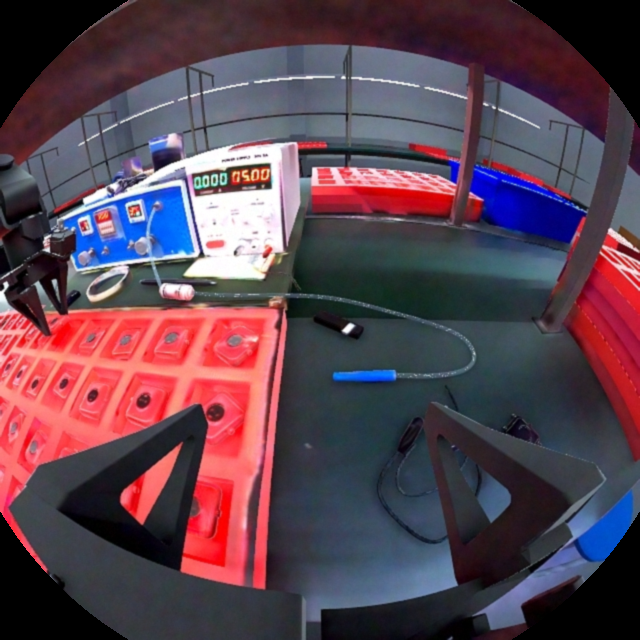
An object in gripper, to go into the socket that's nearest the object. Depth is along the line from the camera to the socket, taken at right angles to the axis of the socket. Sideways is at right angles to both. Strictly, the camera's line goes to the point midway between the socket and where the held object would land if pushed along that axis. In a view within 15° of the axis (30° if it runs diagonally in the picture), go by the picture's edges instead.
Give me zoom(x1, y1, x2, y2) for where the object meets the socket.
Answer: zoom(0, 280, 100, 380)
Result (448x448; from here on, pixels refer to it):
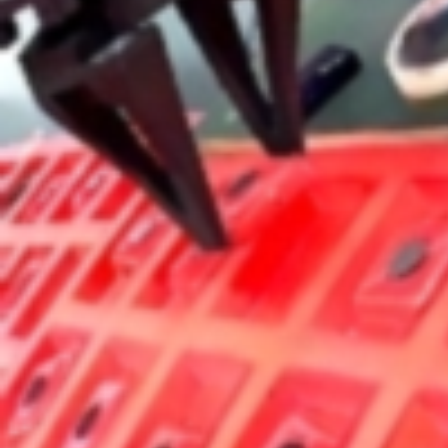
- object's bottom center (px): [255, 213]

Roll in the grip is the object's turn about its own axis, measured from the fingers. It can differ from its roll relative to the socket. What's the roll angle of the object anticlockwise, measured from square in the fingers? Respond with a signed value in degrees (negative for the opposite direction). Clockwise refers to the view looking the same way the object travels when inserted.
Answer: 0
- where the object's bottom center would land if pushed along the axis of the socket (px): [280, 249]
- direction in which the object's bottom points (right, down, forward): [0.03, 0.83, 0.55]
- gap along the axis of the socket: 15.4 mm
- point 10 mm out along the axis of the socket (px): [271, 226]
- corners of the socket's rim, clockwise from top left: [302, 183], [374, 182], [273, 326], [207, 316]
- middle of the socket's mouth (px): [287, 249]
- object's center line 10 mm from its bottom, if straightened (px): [239, 189]

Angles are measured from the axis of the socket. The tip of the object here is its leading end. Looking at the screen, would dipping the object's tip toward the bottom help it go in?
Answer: No

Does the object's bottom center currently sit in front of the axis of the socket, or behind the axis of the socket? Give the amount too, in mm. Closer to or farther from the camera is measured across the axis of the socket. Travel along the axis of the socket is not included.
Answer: Can't tell exactly from this view: probably between 0.0 mm and 16.0 mm behind. A closer look or another angle would help.

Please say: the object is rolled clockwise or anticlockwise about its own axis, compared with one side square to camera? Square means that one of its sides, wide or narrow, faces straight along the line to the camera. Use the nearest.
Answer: anticlockwise
